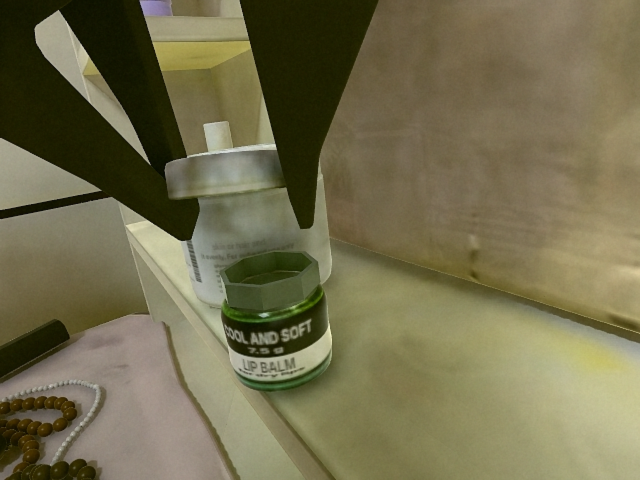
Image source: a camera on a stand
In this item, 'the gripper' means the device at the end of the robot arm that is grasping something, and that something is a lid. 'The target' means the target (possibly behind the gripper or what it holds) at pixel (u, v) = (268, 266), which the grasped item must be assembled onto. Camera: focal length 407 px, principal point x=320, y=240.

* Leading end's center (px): x=235, y=193
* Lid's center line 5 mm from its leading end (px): x=232, y=173
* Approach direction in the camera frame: [0.11, 0.95, 0.30]
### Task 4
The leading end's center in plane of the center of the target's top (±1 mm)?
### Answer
No
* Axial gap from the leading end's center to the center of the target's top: 21.1 mm
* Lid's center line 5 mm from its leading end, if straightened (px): x=231, y=174
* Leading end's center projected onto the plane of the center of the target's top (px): x=248, y=268
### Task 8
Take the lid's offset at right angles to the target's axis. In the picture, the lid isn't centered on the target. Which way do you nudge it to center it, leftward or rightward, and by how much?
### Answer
Rightward, 5.3 mm
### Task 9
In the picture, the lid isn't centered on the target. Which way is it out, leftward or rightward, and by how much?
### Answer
Leftward, 5.3 mm
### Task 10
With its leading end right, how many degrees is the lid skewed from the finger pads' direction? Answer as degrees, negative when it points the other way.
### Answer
0
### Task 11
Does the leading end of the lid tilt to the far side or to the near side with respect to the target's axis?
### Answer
Near side
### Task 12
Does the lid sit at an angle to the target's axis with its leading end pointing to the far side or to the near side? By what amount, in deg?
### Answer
9 degrees to the near side
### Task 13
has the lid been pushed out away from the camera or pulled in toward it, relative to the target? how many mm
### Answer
pushed out away from the camera, 1.6 mm
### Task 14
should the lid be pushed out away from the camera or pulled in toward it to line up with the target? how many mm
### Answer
pulled in toward the camera, 1.6 mm
